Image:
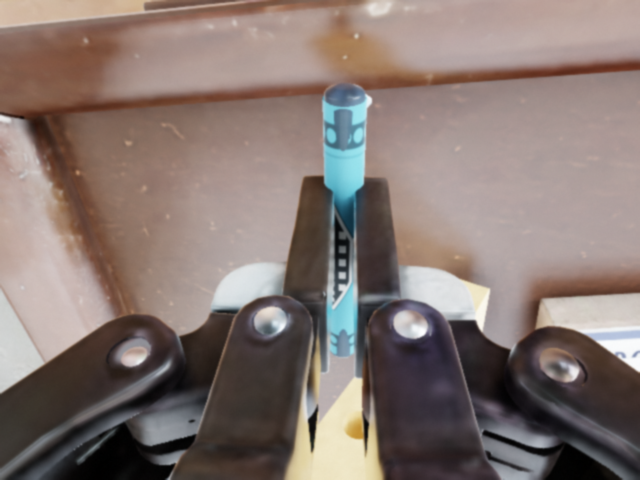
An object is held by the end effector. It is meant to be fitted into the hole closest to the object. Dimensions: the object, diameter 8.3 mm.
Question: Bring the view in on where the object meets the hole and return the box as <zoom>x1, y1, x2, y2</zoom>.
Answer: <zoom>240, 250, 470, 480</zoom>
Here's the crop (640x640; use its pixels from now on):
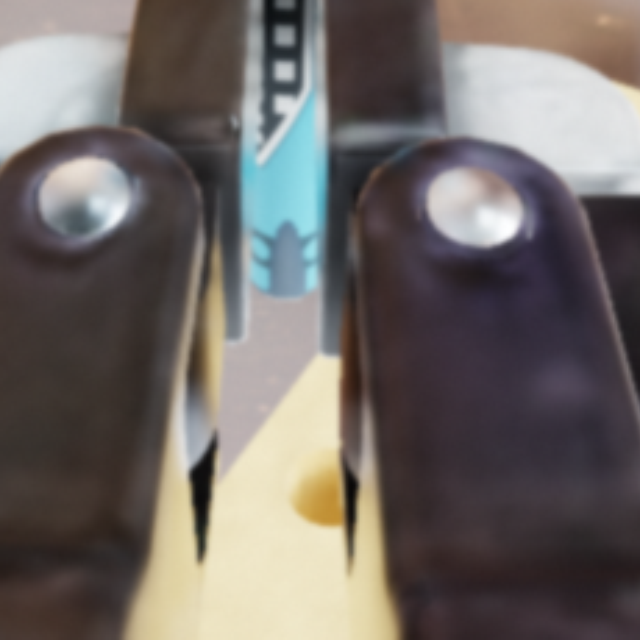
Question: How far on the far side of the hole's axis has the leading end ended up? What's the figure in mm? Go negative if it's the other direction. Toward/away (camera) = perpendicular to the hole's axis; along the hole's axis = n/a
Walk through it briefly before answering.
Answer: Leading end at [285, 278], hole at [330, 486]
Gap along the axis ≈ 29.3 mm
Pushed straight in, it lands at [291, 461]
Its miss has a component of 25.5 px to the far side
Scale that way ≈ 7.64 px/mm
Offset = 25.5 / 7.64 = 3.3 mm
Answer: +3.3
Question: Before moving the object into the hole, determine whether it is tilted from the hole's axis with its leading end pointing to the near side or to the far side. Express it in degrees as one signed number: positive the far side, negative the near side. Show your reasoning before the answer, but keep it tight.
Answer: Leading end at [285, 278]
30 mm back along its center line: [287, 63]
If it were straight, that would be at [278, 40]
The difference has a component of 21.3 px to the near side
At about 6.69 px/mm, that's 21.3 / 6.69 = 3.2 mm
Its tail end leans asin(3.2 / 30) = 6° that way, so its leading end points to the far side
Answer: +6
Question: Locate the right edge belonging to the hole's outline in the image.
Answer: [375, 487]
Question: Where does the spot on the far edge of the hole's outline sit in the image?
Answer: [329, 448]
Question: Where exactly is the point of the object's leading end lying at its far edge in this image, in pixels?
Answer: [285, 248]
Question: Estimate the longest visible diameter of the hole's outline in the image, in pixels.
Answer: 90 px
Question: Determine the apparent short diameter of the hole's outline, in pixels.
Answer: 78 px
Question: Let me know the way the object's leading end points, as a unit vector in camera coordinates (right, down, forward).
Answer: [0.02, 0.78, 0.63]
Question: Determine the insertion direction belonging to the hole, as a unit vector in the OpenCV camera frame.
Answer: [0.05, 0.84, 0.54]
